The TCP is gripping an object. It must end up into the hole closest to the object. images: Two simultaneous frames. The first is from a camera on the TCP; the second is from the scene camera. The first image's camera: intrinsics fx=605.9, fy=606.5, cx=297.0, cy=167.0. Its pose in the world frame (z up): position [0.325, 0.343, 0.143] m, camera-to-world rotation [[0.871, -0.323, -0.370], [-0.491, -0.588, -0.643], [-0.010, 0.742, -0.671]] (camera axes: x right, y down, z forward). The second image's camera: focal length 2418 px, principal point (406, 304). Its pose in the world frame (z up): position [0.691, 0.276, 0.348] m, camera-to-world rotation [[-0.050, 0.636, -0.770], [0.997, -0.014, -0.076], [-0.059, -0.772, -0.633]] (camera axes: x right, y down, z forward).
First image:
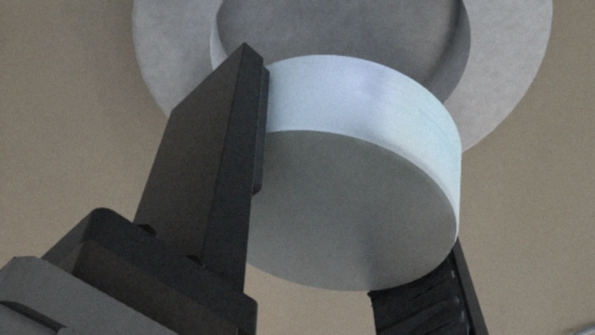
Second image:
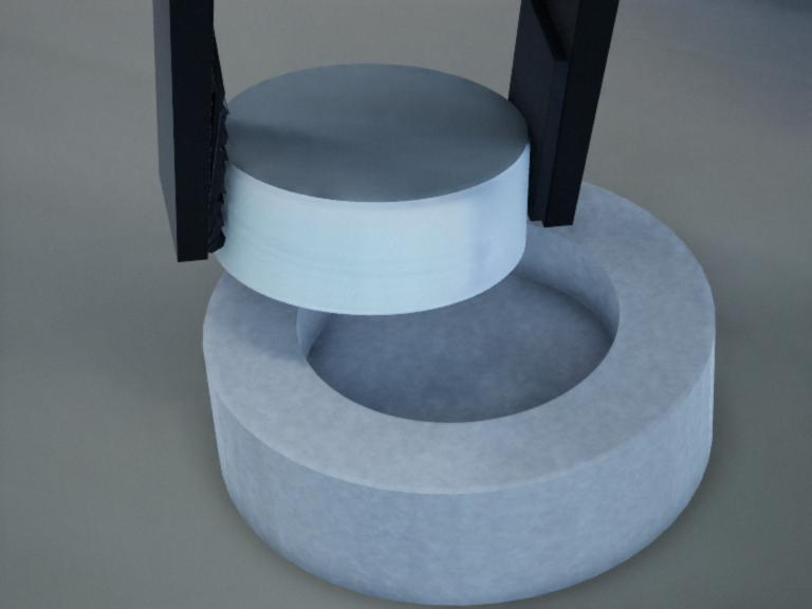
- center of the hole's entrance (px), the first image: (339, 58)
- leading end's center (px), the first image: (337, 150)
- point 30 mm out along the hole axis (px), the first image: (343, 135)
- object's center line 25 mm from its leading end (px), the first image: (323, 219)
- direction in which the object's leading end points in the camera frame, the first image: [0.18, -0.74, 0.64]
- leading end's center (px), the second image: (368, 236)
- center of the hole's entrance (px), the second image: (457, 314)
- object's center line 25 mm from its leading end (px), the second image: (369, 134)
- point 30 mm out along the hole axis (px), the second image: (451, 205)
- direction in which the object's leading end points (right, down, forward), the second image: [-0.02, 0.86, 0.50]
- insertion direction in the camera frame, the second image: [0.06, 0.77, 0.63]
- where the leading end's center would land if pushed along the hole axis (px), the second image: (372, 284)
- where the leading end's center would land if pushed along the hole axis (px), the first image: (335, 118)
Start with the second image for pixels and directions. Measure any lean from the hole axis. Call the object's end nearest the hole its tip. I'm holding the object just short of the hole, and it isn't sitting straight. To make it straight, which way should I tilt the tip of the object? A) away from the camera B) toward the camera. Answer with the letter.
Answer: A
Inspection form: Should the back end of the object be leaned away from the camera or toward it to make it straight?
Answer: The back end should be leaned 9° toward the camera.
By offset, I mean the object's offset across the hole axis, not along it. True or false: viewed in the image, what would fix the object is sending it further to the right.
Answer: True
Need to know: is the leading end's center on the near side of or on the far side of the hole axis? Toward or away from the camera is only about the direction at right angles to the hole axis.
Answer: far side
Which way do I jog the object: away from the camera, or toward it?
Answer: toward
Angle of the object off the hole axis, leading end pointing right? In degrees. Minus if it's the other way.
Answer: -5
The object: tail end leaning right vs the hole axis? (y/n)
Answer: yes
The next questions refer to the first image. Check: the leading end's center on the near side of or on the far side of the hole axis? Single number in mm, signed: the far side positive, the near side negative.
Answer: +22
